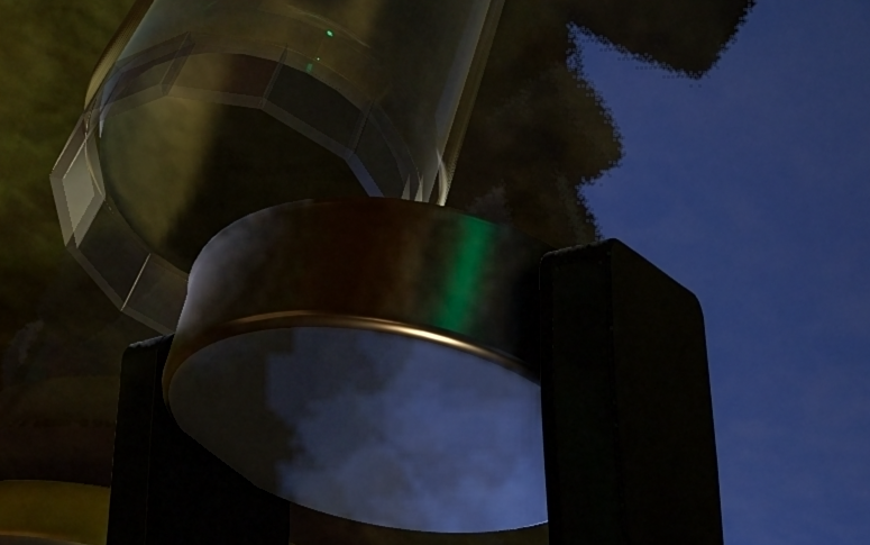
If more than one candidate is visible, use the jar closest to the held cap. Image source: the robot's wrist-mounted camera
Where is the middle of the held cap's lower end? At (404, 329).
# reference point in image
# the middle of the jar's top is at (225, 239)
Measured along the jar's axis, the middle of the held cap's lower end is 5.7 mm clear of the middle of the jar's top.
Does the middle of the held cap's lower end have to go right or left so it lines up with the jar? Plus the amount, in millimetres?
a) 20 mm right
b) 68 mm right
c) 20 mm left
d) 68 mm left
c
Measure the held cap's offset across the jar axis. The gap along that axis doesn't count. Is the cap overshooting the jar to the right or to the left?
right
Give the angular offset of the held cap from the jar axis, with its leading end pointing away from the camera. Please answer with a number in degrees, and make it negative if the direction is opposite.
-13
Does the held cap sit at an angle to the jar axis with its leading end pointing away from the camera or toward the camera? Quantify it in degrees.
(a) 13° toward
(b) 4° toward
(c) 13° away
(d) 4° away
a
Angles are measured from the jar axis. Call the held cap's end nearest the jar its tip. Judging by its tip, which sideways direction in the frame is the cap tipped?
Left
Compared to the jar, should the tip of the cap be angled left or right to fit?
Right.
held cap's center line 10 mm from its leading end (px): (386, 417)
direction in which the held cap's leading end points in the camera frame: [0.20, -0.84, 0.49]
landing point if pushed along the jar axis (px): (416, 291)
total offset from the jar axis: 21 mm
